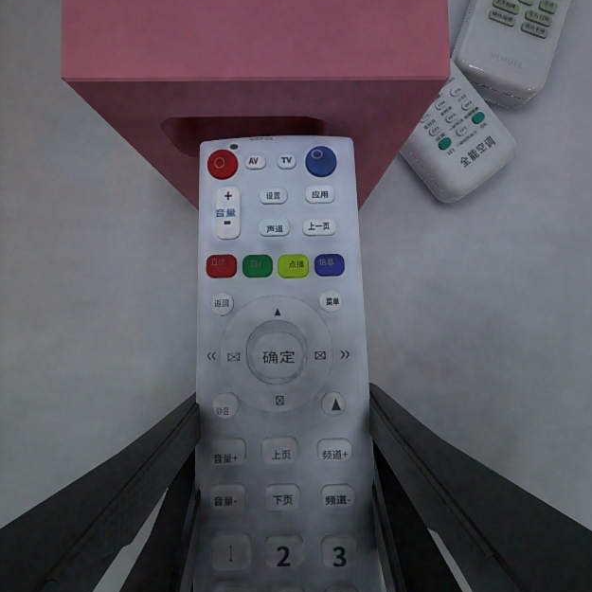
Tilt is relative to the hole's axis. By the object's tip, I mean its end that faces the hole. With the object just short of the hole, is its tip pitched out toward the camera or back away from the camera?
Back away from the camera

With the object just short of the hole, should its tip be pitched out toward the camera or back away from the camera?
Out toward the camera

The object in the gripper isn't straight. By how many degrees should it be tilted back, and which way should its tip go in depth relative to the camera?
6°, tip toward the camera

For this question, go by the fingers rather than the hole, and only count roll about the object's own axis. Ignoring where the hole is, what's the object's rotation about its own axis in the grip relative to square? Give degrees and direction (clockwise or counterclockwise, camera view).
2° counterclockwise

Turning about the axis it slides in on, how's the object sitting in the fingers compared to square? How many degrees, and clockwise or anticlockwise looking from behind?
2 degrees anticlockwise

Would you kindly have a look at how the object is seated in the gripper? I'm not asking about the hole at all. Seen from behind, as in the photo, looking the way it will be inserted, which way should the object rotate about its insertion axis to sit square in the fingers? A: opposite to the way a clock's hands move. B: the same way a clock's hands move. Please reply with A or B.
B

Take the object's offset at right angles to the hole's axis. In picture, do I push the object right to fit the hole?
No

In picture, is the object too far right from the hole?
Yes
